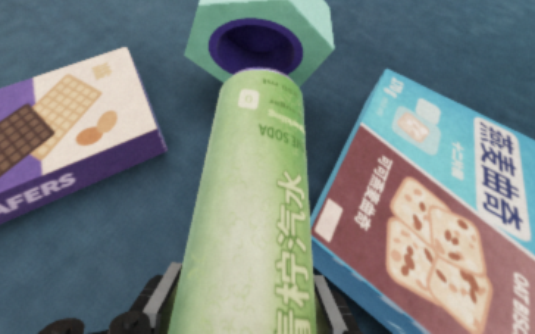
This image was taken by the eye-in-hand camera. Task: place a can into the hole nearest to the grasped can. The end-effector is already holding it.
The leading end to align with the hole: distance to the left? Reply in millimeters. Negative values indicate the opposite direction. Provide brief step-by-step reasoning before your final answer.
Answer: Leading end at (261, 91), hole at (255, 53)
Gap along the axis ≈ 31.7 mm
Pushed straight in, it lands at (264, 56)
Its miss has a component of 9.9 px to the right
Scale that way ≈ 1.3 px/mm
Offset = 9.9 / 1.3 = 7.6 mm
Answer: 7.6
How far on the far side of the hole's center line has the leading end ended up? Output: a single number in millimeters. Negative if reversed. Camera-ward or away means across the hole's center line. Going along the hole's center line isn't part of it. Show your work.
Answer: Leading end at (261, 91), hole at (255, 53)
Gap along the axis ≈ 31.7 mm
Pushed straight in, it lands at (264, 56)
Its miss has a component of 2.0 px further from the camera
Scale that way ≈ 0.83 px/mm
Offset = 2.0 / 0.83 = 2.4 mm
Answer: 2.4
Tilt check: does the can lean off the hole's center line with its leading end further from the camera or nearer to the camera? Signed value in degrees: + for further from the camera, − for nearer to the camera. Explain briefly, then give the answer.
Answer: If it were straight, the can would be seen about 57° from end-on
It's seen about 51° from end-on
Its rear end leans 57 - 51 = 6° nearer to the camera, so its leading end points further from the camera
Answer: 6
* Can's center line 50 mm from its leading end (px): (256, 160)
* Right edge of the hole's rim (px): (294, 57)
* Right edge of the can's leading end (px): (297, 94)
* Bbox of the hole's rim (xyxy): [216, 25, 294, 76]
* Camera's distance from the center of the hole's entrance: 21.9 cm
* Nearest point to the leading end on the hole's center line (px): (250, 87)
